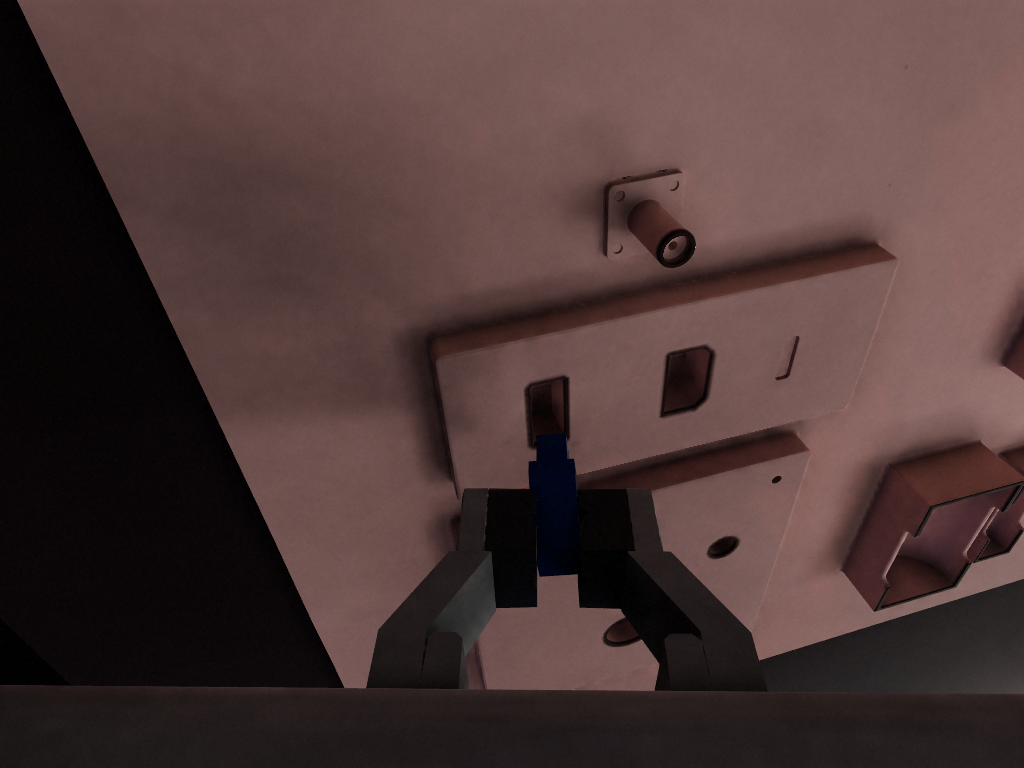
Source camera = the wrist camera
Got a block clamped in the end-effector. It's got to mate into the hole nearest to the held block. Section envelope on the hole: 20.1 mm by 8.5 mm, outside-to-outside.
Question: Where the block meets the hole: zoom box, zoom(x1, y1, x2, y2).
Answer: zoom(420, 350, 690, 620)
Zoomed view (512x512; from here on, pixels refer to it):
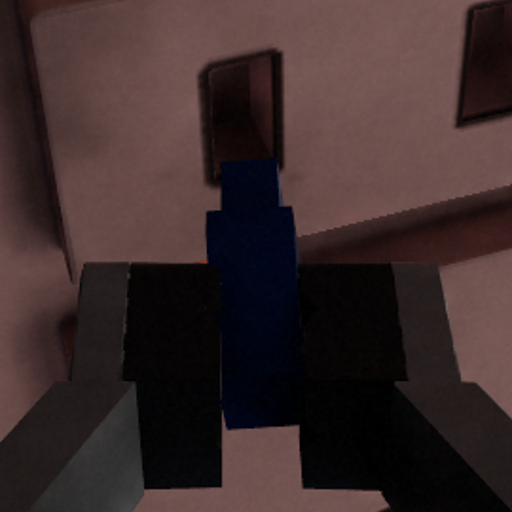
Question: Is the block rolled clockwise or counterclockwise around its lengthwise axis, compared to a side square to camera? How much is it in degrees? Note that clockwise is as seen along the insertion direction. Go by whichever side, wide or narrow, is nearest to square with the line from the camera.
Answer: 6° counterclockwise
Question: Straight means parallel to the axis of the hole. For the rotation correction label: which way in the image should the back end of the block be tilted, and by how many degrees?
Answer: Right, 16°
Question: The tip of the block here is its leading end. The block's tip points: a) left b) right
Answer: b
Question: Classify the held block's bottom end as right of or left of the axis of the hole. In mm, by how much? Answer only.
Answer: 3.1 mm left
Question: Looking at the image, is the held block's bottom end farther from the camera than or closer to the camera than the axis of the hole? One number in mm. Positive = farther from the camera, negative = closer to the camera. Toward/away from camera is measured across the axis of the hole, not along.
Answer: -4.2
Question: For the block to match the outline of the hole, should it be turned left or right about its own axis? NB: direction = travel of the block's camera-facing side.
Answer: right
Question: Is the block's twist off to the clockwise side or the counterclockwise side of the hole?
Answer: counterclockwise
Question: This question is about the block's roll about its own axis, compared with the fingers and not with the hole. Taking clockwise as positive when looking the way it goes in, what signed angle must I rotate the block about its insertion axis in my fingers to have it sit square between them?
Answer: 7°
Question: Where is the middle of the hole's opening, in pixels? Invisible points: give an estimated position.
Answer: [244, 121]
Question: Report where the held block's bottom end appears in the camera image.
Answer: [258, 212]
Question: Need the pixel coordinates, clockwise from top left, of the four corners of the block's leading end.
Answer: [220, 162], [276, 156], [293, 259], [241, 263]
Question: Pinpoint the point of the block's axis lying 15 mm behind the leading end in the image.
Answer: [261, 315]
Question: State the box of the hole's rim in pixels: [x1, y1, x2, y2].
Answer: [208, 55, 276, 182]
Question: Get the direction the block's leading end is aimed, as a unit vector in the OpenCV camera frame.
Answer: [0.02, -0.66, 0.75]
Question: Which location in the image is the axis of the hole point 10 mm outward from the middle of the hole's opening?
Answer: [268, 173]
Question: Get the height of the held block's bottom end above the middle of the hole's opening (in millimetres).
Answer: 18.6
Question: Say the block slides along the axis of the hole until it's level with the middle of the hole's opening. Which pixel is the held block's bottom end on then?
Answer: [213, 109]
